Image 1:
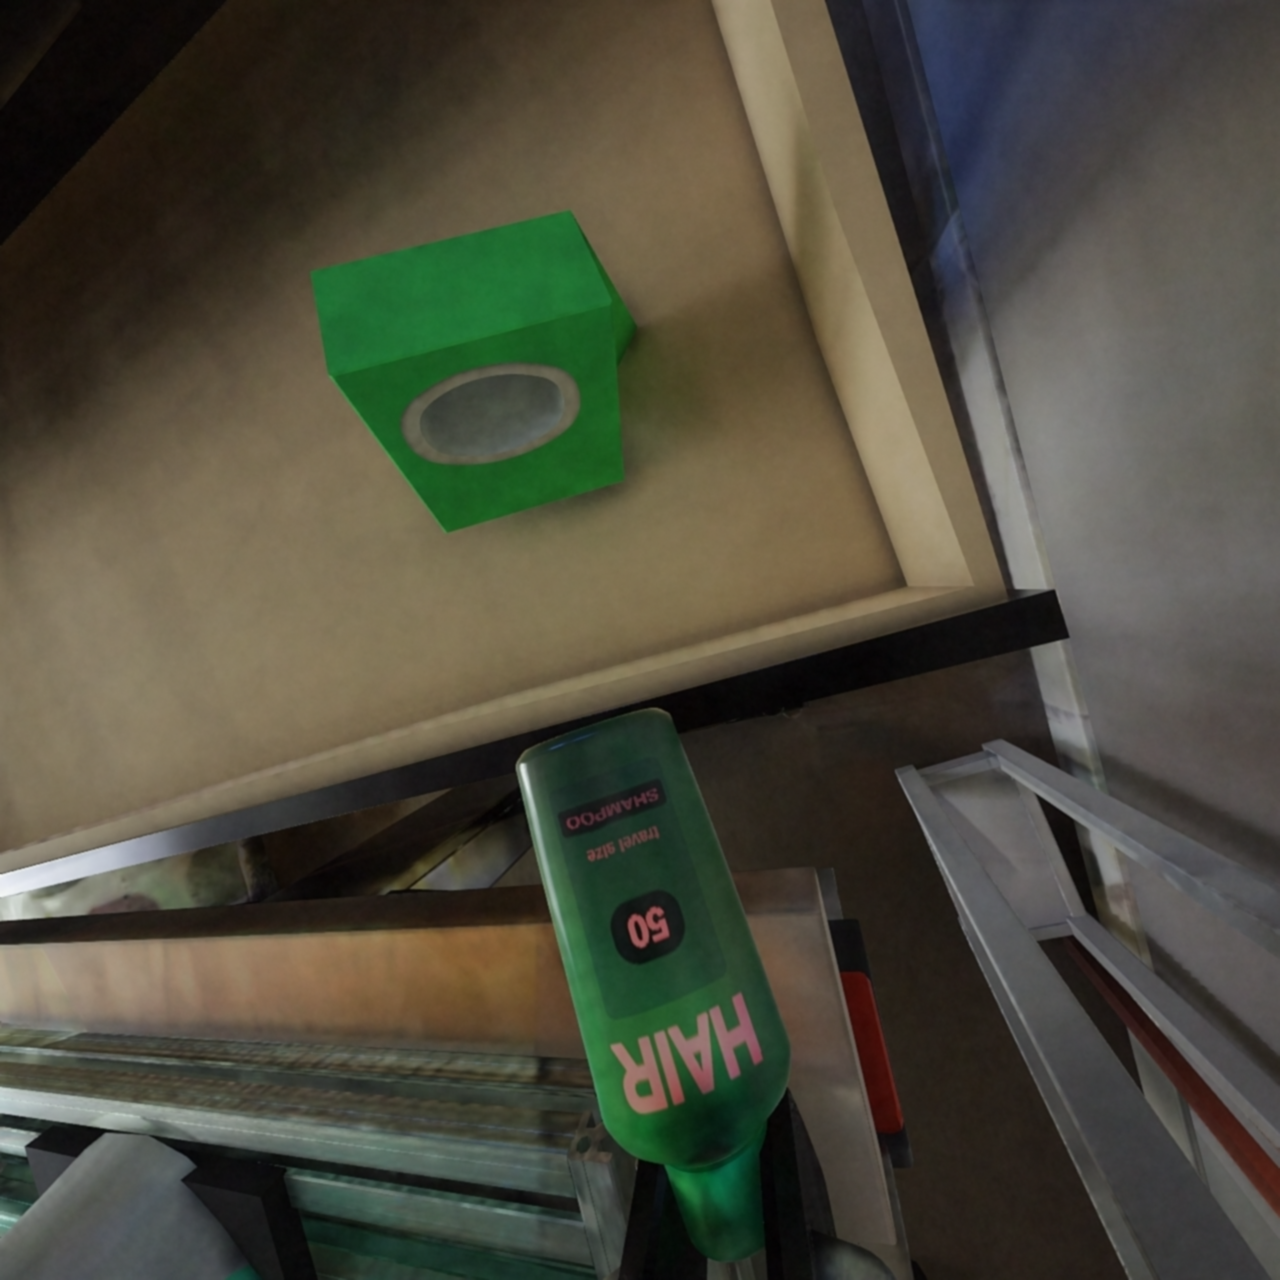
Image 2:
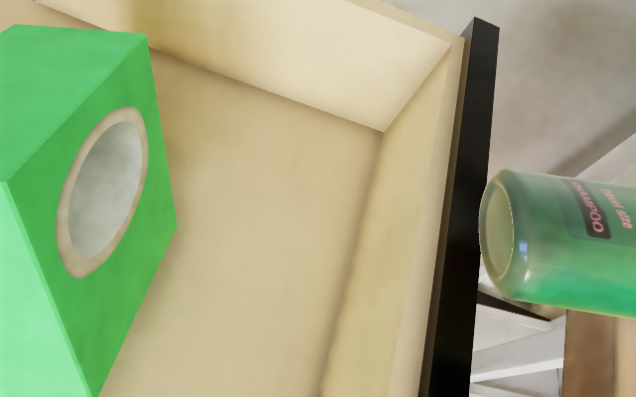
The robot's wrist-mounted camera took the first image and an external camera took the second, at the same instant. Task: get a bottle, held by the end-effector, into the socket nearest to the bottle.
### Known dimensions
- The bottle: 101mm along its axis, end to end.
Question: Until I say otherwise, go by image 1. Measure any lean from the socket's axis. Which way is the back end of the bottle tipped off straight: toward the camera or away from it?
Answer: The back end is tipped away from the camera.
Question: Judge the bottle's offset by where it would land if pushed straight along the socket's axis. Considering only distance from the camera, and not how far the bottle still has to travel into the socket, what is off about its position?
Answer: It is too far from the camera
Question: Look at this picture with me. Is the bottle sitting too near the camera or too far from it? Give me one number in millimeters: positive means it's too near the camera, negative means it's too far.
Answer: -3.0 mm
